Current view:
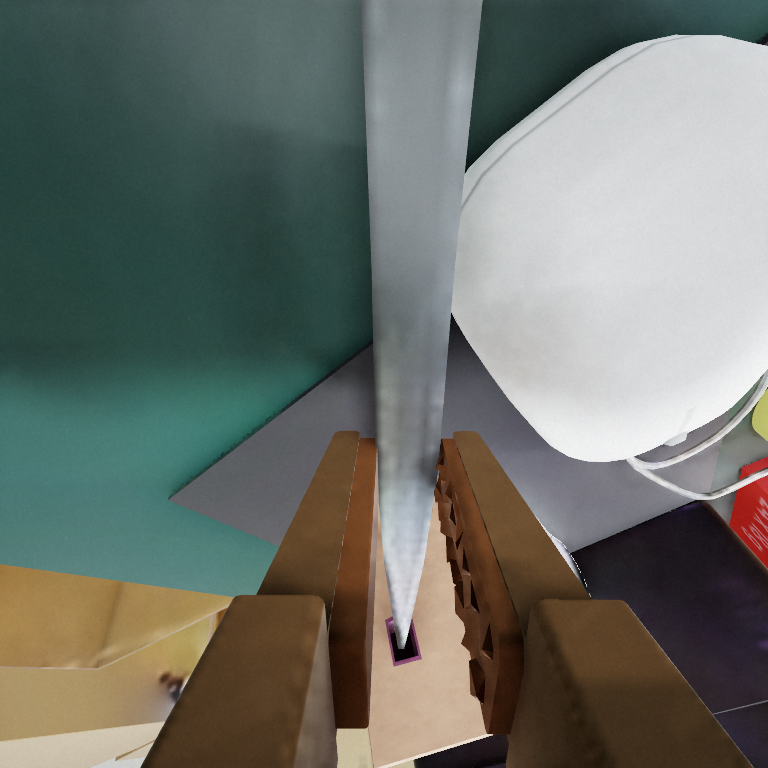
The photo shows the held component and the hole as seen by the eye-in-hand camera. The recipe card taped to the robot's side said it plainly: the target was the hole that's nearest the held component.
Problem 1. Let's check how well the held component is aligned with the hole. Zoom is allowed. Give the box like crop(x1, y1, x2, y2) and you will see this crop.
crop(330, 580, 450, 700)
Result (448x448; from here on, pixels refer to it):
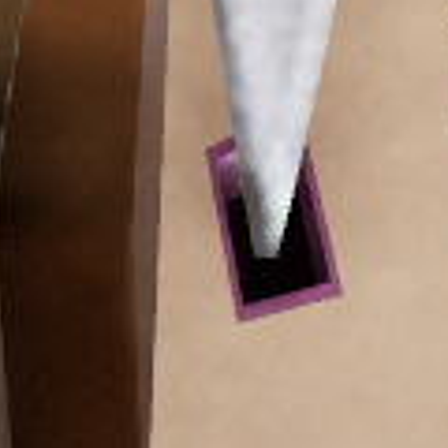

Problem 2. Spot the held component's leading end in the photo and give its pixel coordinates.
(264, 201)

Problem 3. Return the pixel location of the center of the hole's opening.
(271, 216)

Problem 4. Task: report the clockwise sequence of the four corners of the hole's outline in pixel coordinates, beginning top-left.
(214, 154), (297, 133), (331, 281), (243, 305)

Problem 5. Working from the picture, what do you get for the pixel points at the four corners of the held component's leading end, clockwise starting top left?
(251, 149), (275, 149), (278, 257), (252, 257)

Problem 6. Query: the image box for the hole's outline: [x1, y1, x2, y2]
[214, 133, 331, 305]

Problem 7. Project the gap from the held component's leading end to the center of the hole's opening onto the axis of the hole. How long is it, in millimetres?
Unclear from nearly end-on: roughly 0 to 9 mm. A side view would settle it.

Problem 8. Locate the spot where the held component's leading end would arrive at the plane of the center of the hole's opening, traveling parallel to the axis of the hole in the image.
(264, 207)

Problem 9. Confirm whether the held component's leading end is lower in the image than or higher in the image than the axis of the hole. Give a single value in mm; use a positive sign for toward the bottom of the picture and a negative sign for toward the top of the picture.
-0.6

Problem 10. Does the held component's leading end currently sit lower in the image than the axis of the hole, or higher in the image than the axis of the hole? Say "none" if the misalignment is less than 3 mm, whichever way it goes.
none

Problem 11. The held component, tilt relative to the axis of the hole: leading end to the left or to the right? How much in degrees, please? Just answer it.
left, 1 deg

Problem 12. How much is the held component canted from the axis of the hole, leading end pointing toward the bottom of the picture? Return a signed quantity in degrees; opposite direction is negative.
11

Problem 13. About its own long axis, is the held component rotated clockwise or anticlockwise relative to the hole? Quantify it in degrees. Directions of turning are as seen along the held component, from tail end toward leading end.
clockwise, 13 deg

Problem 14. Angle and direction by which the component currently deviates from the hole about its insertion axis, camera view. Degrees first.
13° clockwise

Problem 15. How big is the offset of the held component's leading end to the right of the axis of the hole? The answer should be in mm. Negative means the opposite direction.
-0.5

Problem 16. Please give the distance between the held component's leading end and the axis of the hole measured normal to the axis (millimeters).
0.7 mm
